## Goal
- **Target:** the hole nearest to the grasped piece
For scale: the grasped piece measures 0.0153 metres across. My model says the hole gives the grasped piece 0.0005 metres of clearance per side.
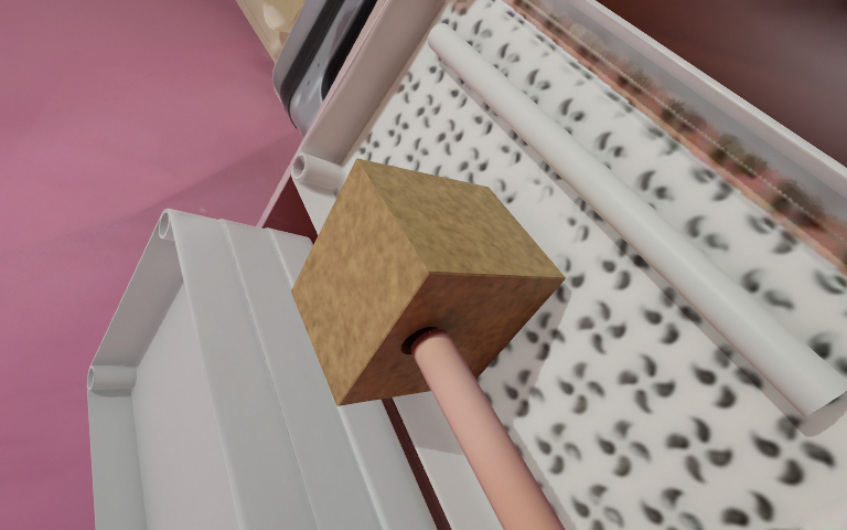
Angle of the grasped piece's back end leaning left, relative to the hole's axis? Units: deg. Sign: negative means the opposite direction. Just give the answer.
+0.6

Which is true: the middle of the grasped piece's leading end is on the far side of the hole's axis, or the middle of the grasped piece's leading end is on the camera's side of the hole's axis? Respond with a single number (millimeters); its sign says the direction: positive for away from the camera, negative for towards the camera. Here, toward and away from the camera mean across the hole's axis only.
0.0

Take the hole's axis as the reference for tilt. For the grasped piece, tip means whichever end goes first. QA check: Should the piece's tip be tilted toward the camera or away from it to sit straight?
The tip should be tilted 3.7° toward the camera.

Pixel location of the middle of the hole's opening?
(420, 340)

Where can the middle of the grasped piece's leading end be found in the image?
(429, 342)

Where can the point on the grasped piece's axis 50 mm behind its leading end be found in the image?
(498, 466)

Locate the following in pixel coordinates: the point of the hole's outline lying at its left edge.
(401, 351)

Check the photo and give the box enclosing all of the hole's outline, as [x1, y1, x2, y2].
[400, 326, 440, 354]

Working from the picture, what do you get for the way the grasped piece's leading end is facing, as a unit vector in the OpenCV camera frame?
[-0.42, -0.67, 0.62]

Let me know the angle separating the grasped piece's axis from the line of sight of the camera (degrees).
60.0 degrees

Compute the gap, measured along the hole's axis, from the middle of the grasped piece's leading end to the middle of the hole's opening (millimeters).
2.6 mm

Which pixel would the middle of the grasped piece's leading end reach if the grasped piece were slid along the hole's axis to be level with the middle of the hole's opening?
(426, 337)

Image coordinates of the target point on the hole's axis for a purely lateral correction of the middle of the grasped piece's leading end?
(423, 346)

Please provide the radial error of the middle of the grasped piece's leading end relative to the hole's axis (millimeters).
2.6 mm
